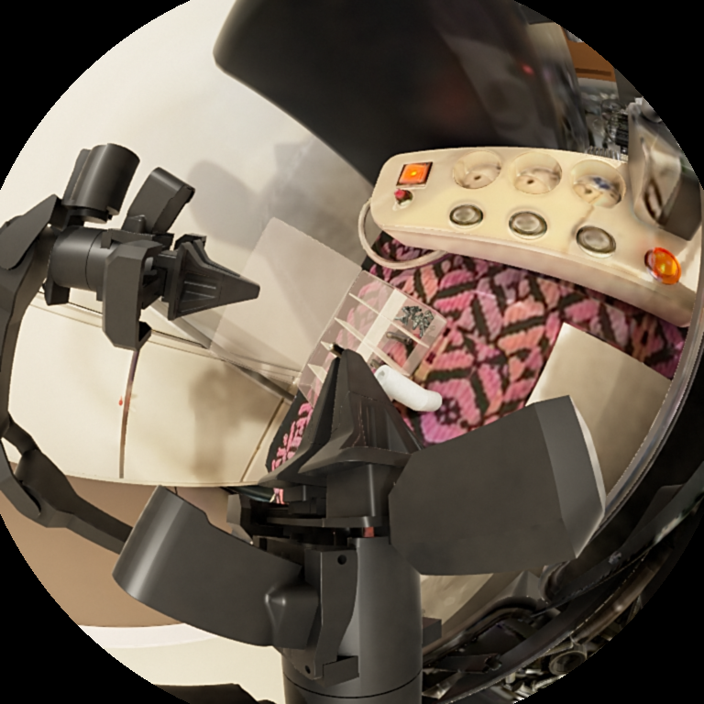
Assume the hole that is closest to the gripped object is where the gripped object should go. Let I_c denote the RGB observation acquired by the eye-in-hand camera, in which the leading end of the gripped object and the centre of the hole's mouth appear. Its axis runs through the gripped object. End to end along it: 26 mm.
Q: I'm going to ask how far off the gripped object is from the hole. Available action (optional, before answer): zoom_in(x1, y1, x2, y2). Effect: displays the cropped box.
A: zoom_in(310, 320, 410, 420)
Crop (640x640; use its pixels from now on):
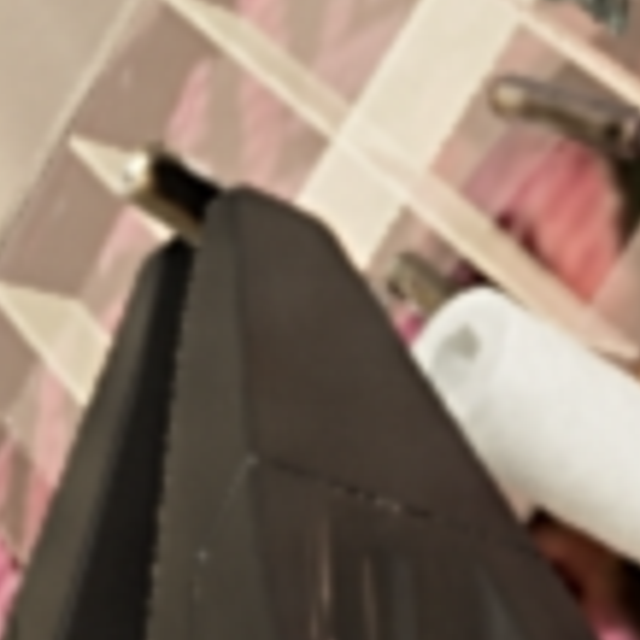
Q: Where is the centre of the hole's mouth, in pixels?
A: x=452, y=361
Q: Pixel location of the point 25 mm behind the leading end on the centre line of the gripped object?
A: x=145, y=173
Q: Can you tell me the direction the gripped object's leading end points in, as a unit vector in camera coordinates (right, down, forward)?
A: [0.78, 0.50, 0.38]
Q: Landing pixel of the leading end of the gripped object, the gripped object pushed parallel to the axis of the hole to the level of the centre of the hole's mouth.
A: x=467, y=372
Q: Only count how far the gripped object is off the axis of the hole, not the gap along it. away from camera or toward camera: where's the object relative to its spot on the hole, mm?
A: toward camera, 3.4 mm
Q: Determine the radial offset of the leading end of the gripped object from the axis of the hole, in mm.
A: 3.4 mm
